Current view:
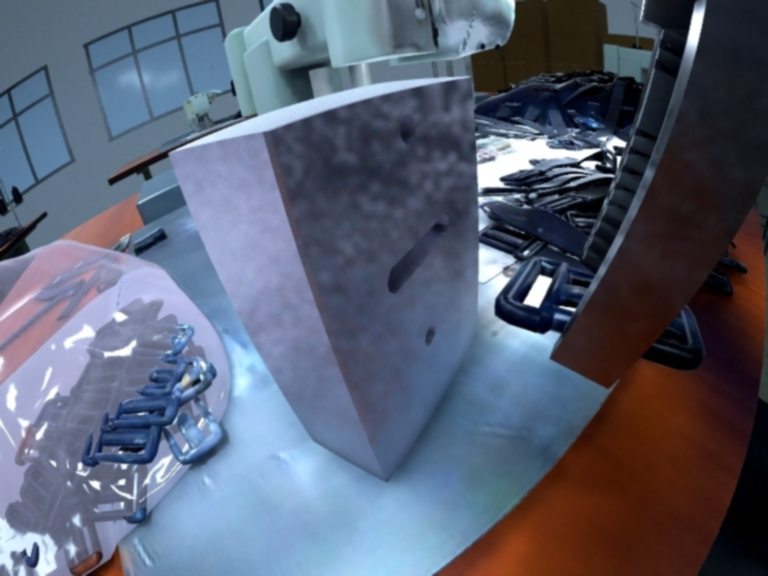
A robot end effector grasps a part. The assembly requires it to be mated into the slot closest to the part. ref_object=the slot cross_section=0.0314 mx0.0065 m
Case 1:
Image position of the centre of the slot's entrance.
(422, 249)
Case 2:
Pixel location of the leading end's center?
(510, 281)
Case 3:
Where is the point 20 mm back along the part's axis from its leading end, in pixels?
(599, 306)
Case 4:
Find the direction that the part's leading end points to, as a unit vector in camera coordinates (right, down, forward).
[-0.81, -0.26, 0.53]
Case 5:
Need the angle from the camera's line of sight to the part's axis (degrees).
78°
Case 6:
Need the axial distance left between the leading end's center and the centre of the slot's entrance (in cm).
2.2 cm
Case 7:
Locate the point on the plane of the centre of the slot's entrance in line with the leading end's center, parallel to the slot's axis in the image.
(420, 261)
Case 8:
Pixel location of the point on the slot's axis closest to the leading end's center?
(512, 267)
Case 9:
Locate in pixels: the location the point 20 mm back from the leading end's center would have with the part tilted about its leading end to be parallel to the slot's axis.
(599, 302)
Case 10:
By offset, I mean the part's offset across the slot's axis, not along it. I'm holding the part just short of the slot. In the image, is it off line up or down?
down
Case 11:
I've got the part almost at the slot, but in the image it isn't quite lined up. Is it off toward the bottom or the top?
bottom
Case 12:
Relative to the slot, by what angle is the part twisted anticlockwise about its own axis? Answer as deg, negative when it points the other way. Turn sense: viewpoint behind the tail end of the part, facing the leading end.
-11
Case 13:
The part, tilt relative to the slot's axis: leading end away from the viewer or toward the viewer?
away
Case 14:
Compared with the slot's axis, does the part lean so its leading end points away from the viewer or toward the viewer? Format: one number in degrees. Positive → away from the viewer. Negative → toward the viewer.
2
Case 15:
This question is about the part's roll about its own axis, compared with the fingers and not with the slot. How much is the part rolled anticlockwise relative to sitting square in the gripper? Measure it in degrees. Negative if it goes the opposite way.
-12
